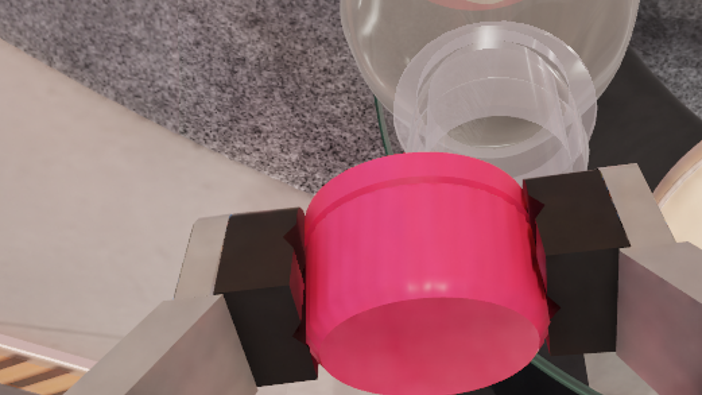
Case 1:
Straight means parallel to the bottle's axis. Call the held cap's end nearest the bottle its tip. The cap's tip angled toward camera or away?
toward
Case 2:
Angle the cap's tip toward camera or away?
away
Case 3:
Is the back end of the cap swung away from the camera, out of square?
Yes
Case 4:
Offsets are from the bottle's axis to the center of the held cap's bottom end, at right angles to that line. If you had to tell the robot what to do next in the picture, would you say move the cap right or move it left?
I'd say move it right.
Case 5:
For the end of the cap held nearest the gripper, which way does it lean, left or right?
right
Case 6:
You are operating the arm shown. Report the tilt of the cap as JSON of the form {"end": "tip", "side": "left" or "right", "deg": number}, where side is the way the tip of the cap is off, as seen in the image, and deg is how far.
{"end": "tip", "side": "left", "deg": 7}
